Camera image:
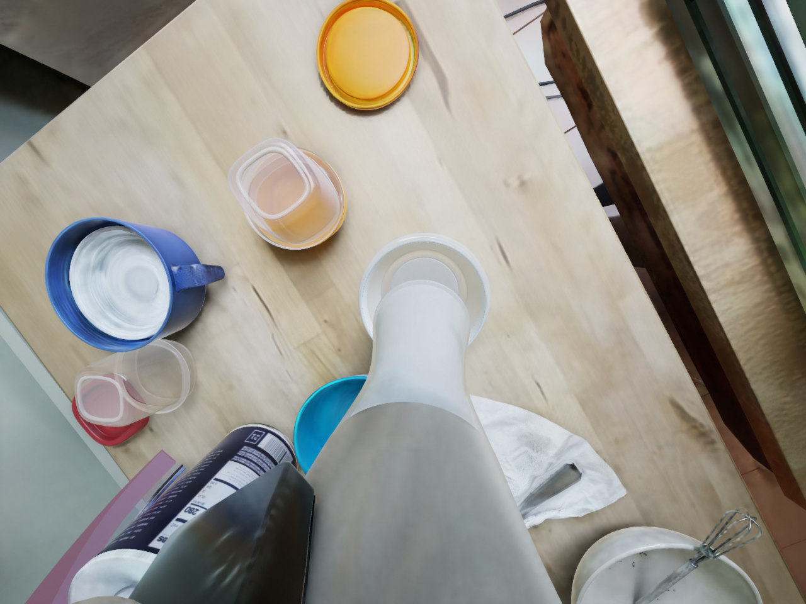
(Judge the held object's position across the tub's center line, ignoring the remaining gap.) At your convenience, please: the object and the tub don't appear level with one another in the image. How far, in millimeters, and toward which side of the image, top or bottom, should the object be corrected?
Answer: Toward the top, 13.1 mm

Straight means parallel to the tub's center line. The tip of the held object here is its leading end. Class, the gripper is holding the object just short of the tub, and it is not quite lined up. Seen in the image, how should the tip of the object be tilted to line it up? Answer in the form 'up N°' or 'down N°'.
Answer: down 5.4°

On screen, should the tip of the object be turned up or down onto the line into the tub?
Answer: down

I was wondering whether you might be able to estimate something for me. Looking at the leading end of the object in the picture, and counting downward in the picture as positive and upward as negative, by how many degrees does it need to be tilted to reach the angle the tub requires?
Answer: +5.4°
